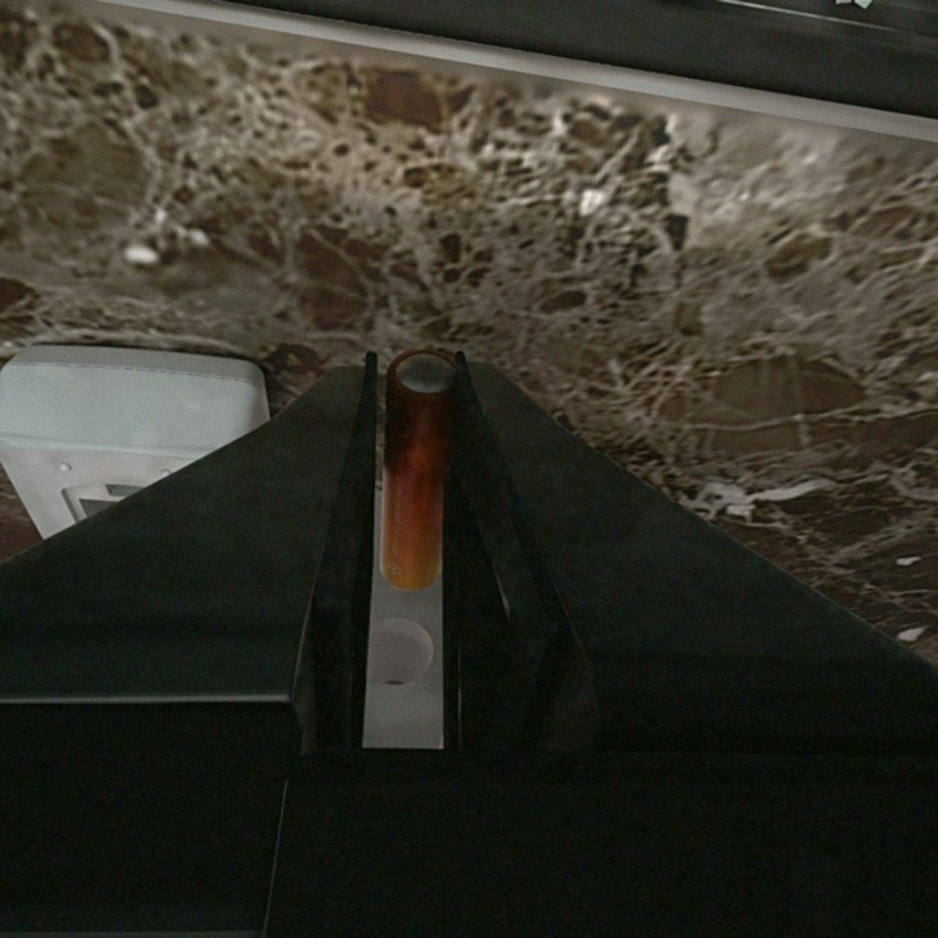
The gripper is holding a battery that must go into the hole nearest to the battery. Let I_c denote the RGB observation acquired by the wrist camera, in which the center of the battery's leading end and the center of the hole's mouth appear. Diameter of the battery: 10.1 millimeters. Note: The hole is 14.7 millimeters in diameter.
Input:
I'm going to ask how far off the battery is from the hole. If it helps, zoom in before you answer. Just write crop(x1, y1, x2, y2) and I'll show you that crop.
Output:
crop(240, 470, 600, 830)
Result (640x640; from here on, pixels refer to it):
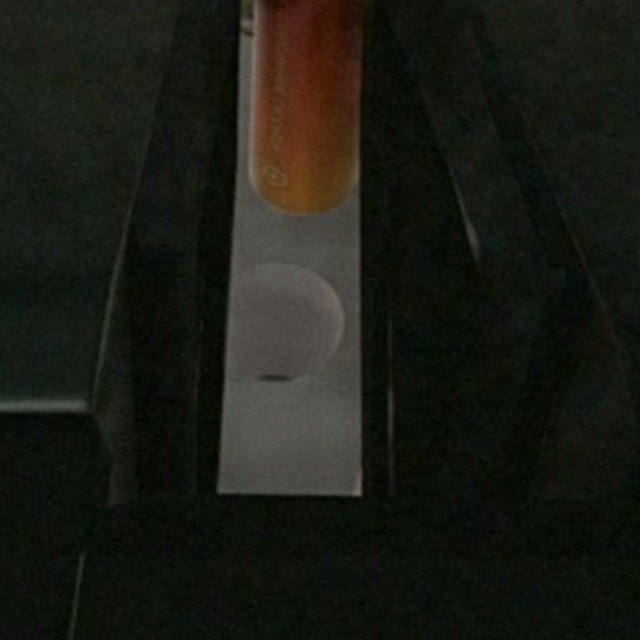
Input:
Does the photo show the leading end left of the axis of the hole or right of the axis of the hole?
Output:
Right
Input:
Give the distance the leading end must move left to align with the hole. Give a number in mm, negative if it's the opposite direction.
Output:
1.9
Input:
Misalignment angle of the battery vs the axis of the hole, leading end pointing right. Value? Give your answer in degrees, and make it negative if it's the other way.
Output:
-1
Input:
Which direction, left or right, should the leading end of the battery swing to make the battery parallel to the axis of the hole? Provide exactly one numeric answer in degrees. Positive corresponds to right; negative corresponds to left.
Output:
1
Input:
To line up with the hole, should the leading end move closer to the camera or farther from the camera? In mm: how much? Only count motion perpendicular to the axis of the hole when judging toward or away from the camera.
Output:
Farther, 2.4 mm
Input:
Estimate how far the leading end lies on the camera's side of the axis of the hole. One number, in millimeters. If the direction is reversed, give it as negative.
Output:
2.4
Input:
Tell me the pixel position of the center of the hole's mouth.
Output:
[276, 320]
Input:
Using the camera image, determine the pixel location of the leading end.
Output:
[303, 180]
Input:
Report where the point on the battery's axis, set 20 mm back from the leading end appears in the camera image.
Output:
[314, 40]
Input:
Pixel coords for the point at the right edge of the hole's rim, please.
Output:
[343, 322]
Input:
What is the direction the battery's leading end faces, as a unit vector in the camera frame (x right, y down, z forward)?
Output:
[-0.10, 0.68, 0.73]
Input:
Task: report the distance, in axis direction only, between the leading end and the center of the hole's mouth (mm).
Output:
30.0 mm
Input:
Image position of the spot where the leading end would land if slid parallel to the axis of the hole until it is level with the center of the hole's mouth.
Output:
[293, 340]
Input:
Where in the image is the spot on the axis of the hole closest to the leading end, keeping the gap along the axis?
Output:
[284, 158]
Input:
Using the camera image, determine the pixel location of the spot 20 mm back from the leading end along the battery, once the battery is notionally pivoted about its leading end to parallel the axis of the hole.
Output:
[311, 41]
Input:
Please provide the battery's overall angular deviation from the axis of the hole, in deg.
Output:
1°
